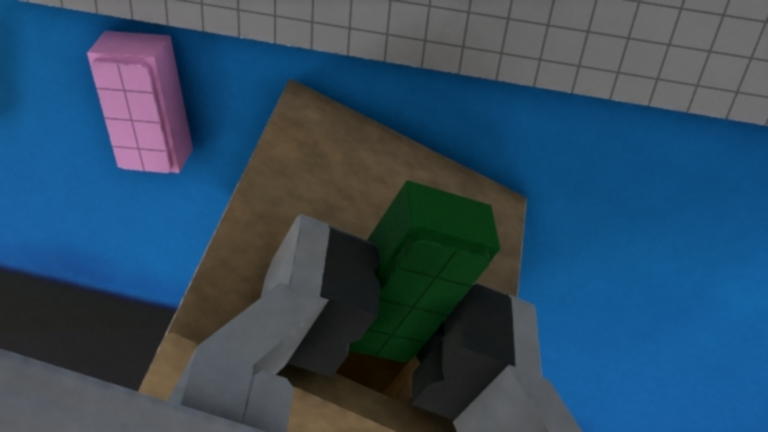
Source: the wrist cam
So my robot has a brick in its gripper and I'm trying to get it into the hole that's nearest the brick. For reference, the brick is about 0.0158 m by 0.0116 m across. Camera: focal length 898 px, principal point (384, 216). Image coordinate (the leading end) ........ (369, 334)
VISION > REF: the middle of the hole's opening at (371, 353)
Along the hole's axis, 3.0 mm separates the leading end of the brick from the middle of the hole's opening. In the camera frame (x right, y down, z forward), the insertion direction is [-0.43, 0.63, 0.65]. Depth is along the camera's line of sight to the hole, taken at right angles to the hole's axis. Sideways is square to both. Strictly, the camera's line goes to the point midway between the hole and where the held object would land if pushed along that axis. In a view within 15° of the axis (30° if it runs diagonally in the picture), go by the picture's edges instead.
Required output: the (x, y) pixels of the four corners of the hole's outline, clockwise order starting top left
(333, 302), (423, 344), (411, 407), (314, 363)
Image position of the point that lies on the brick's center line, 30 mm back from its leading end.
(449, 225)
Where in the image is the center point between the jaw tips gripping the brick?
(400, 276)
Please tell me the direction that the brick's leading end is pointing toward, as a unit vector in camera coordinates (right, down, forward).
[-0.43, 0.65, 0.63]
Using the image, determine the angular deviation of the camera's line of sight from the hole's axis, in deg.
42.1 degrees
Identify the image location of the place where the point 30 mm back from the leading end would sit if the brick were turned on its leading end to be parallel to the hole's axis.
(449, 229)
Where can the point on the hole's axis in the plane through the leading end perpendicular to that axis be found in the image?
(378, 344)
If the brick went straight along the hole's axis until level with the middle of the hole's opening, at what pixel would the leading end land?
(362, 343)
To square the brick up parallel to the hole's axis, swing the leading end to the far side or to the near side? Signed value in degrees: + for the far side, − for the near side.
1.6
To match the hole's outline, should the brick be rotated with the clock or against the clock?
with
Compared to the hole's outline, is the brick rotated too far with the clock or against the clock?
against
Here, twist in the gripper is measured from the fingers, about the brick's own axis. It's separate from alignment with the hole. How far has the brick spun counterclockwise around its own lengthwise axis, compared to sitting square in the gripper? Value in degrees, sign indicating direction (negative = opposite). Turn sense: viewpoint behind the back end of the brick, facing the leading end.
8.3
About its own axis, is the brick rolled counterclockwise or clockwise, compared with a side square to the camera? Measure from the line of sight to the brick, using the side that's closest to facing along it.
counterclockwise
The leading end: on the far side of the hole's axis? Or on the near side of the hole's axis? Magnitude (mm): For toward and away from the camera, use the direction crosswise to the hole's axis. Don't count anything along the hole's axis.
far side, 0.7 mm
